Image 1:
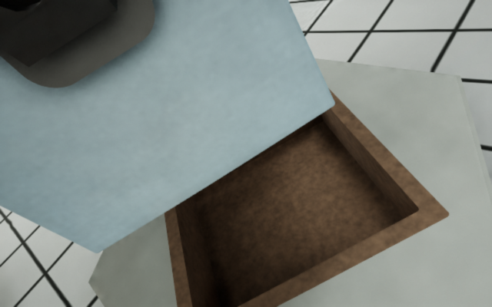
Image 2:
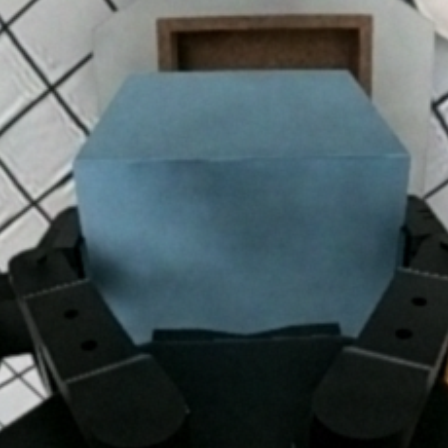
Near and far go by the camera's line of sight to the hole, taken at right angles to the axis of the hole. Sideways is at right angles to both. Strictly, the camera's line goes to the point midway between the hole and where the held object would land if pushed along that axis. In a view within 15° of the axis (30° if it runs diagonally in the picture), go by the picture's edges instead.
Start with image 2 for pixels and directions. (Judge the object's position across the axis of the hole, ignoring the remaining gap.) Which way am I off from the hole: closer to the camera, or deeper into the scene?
Deeper into the scene.

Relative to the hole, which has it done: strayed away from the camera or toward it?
away

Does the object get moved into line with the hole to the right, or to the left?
right

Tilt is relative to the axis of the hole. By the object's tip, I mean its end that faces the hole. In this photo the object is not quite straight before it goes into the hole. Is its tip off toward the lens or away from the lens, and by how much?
Toward the lens, 4°

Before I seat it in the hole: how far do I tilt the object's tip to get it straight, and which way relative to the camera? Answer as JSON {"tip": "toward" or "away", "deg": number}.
{"tip": "away", "deg": 4}

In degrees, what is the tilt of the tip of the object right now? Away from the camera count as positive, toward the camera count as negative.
-4°
